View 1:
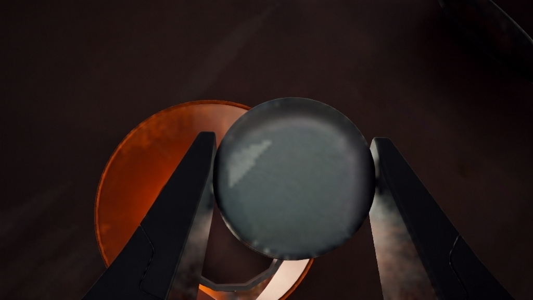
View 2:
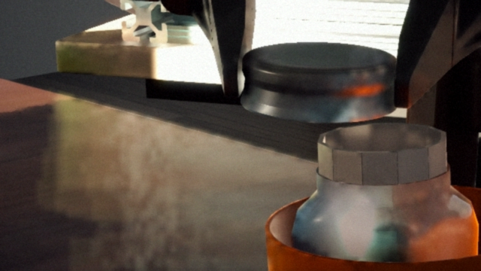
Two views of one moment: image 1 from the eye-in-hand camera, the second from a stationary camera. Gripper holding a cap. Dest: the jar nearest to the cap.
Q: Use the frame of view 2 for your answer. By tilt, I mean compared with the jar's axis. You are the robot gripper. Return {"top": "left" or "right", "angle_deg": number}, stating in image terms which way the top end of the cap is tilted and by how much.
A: {"top": "right", "angle_deg": 4}
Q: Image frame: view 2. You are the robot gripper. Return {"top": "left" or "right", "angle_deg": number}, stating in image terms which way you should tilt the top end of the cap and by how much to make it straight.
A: {"top": "left", "angle_deg": 4}
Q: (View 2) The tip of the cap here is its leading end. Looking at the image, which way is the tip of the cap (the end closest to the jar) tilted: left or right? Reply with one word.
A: left
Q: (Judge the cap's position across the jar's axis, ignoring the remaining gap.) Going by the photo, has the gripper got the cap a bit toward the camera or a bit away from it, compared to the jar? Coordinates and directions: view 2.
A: A bit toward the camera, 11.1 mm.
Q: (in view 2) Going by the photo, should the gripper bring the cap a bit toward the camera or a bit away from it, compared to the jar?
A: A bit away from the camera, 11.1 mm.
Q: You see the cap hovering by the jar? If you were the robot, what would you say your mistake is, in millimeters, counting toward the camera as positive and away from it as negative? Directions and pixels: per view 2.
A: +11.1 mm
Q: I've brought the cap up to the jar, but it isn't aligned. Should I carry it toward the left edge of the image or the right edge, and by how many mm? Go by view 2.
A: The right edge, 16.8 mm
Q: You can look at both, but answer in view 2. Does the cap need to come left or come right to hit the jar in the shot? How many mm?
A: Right, 16.8 mm
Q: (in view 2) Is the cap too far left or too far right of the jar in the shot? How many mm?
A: Left, 16.8 mm
